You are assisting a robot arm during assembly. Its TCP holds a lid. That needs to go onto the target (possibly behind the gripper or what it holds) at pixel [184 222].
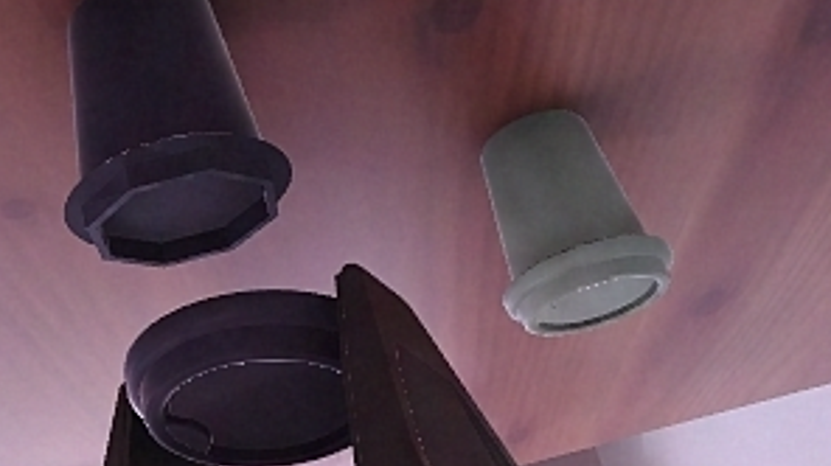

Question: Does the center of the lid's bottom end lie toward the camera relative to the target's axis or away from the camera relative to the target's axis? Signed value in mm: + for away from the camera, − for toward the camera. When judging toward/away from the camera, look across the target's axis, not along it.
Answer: -13

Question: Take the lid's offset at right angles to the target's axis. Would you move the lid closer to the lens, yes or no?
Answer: No

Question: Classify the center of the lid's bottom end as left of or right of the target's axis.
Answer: Right

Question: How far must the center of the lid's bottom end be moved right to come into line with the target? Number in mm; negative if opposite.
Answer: -6

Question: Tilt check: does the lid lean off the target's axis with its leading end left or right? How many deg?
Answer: Right, 9 degrees

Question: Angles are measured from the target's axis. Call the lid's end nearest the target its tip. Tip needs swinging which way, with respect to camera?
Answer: Toward the camera.
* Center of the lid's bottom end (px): (261, 366)
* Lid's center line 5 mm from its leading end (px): (263, 400)
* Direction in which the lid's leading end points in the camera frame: [-0.04, -0.78, 0.62]
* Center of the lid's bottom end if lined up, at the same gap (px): (226, 405)
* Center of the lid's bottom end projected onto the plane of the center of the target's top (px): (214, 174)
